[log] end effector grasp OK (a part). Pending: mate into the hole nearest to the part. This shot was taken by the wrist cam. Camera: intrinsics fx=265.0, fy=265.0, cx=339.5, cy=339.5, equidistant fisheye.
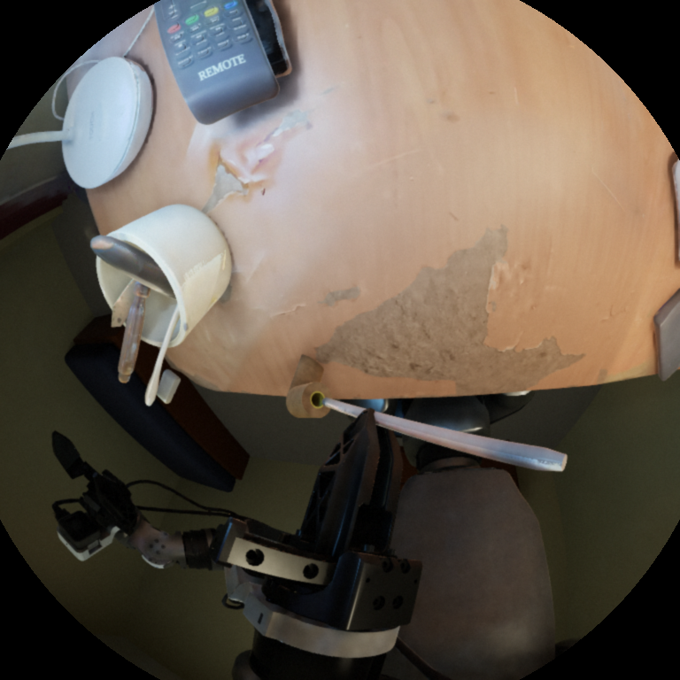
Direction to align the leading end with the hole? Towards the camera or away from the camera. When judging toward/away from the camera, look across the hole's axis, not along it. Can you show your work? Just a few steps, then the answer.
Leading end at (326, 401), hole at (317, 399)
Gap along the axis ≈ 2.6 mm
Pushed straight in, it lands at (324, 402)
Its miss has a component of 6.4 px away from the camera
Scale that way ≈ 1.09 px/mm
Offset = 6.4 / 1.09 = 5.9 mm
So: towards

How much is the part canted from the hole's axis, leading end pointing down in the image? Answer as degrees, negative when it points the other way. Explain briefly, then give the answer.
Leading end at (326, 401)
50 mm back along its center line: (356, 411)
If it were straight, that would be at (368, 396)
The difference has a component of 13.1 px down in the image
At about 1.59 px/mm, that's 13.1 / 1.59 = 8.2 mm
Its rear end leans asin(8.2 / 50) = 9° that way, so its leading end points up in the image
So: -9

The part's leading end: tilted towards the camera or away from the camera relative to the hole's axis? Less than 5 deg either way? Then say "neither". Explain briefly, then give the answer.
Leading end at (326, 401)
50 mm back along its center line: (356, 411)
If it were straight, that would be at (368, 396)
The difference has a component of 12.1 px towards the camera
At about 1.23 px/mm, that's 12.1 / 1.23 = 9.8 mm
Its rear end leans asin(9.8 / 50) = 11° that way, so its leading end points away from the camera
So: away

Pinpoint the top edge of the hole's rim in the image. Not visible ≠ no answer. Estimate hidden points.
(316, 392)

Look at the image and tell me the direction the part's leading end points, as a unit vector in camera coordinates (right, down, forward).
[-0.42, 0.09, 0.90]
